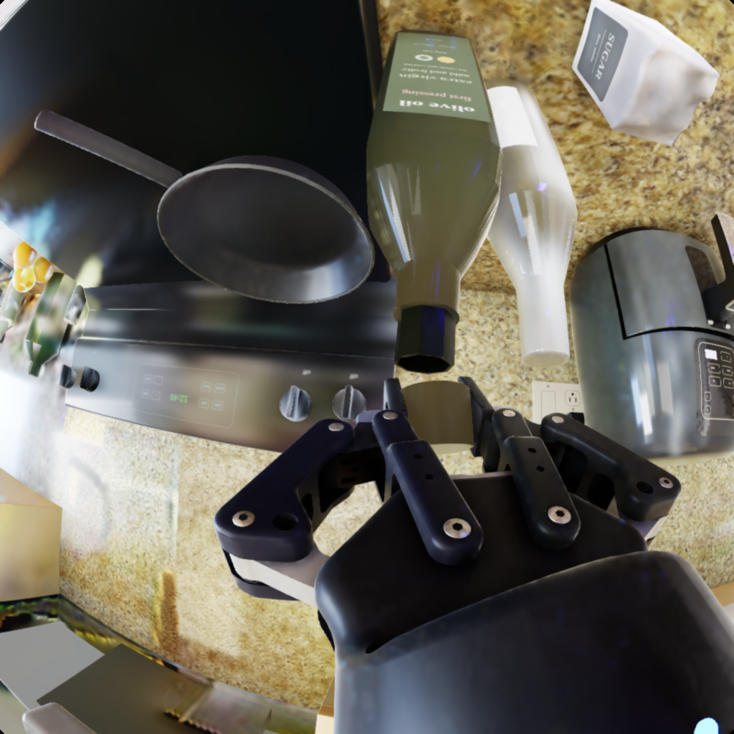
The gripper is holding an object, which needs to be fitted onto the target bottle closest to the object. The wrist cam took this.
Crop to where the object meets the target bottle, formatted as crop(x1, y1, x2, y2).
crop(350, 300, 520, 470)
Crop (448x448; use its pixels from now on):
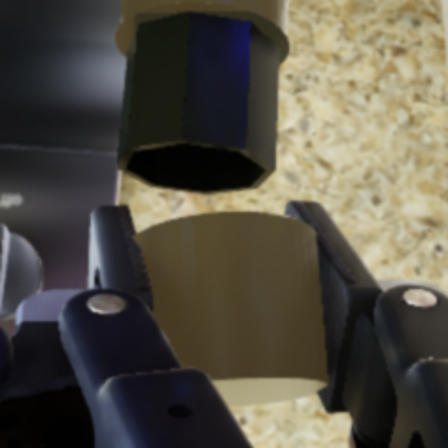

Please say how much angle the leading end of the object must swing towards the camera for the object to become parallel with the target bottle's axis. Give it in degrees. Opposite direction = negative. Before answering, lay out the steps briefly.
If it were straight, the object would be seen about 75° from end-on
It's seen about 73° from end-on
Its tail end leans 75 - 73 = 2° closer to the camera, so its leading end points farther from the camera
Final answer: +2

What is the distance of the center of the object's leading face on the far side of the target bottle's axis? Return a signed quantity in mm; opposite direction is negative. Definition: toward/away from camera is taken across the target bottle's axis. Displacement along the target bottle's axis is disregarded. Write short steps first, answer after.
Leading end at (220, 242), target bottle at (194, 169)
Gap along the axis ≈ 10.7 mm
Pushed straight on, it lands at (224, 180)
Its miss has a component of 9.3 px farther from the camera
Scale that way ≈ 1.95 px/mm
Offset = 9.3 / 1.95 = 4.8 mm
Final answer: +4.8
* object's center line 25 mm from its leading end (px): (228, 391)
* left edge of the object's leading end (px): (124, 247)
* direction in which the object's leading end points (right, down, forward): [-0.01, -0.93, 0.37]
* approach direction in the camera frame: [0.12, -0.94, 0.31]
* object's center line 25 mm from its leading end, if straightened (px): (208, 392)
